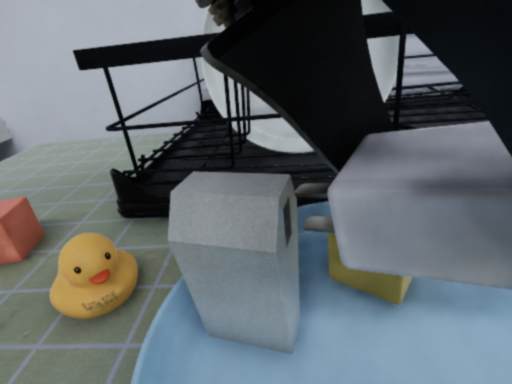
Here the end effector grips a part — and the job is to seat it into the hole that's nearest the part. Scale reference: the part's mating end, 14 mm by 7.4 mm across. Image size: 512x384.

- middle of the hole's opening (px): (287, 222)
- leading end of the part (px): (301, 207)
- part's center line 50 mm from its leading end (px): (488, 211)
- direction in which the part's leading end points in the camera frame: [-0.83, 0.01, 0.56]
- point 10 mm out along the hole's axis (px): (318, 224)
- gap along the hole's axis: 4.0 mm
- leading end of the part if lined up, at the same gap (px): (299, 223)
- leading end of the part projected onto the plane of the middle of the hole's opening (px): (289, 206)
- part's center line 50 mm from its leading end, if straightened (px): (477, 217)
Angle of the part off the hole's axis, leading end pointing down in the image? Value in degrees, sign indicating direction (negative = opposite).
1.5
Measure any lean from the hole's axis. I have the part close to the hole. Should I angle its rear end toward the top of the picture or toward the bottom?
Bottom
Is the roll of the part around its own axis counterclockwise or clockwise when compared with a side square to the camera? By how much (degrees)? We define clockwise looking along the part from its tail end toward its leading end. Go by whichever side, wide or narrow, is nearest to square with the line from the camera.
counterclockwise, 30.6°
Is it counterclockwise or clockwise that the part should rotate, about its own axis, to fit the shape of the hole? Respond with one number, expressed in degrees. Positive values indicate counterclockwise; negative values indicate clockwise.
-0.1
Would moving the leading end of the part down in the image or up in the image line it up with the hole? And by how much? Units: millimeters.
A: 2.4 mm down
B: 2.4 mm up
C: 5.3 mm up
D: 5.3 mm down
D
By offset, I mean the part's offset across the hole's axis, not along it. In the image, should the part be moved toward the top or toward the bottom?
Bottom
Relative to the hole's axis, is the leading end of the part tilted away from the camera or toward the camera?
away
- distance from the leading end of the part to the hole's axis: 5.5 mm
